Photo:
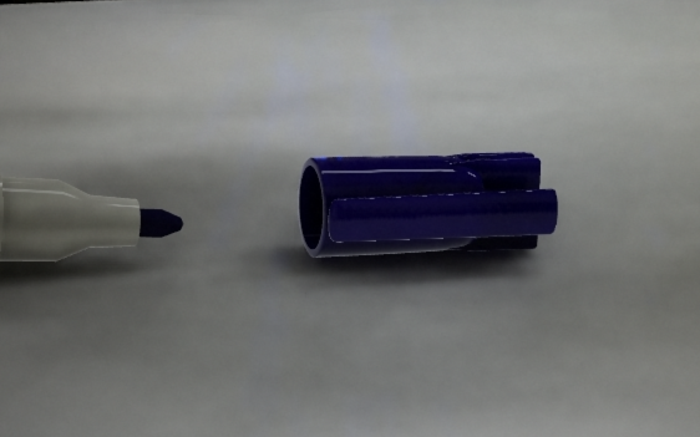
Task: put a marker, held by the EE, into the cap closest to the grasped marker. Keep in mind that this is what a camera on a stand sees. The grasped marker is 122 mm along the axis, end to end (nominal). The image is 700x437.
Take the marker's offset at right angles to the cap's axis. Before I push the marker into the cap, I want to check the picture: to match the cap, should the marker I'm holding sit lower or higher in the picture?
higher
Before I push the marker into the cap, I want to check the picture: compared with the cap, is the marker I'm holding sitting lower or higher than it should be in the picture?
lower
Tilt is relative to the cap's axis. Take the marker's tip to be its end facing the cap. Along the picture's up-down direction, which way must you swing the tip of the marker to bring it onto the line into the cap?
Upward
